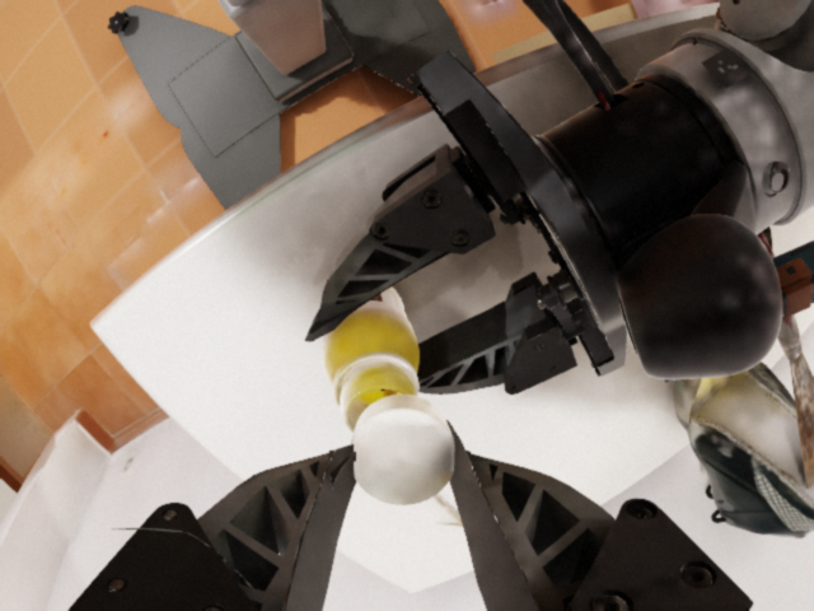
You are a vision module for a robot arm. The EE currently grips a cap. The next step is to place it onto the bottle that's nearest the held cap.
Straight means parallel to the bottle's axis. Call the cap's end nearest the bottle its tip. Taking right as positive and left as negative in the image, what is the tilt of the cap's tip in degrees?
4.1°
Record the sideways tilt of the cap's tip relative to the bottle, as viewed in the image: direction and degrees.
Right, 4.1°
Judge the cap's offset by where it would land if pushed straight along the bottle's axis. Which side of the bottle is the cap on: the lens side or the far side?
the far side
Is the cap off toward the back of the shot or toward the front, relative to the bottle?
Toward the back
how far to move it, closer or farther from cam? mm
closer, 1 mm
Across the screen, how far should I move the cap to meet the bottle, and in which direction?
5 mm to the left
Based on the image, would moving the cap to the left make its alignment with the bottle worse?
No
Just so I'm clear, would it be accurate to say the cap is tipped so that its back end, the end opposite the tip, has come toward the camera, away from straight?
Yes
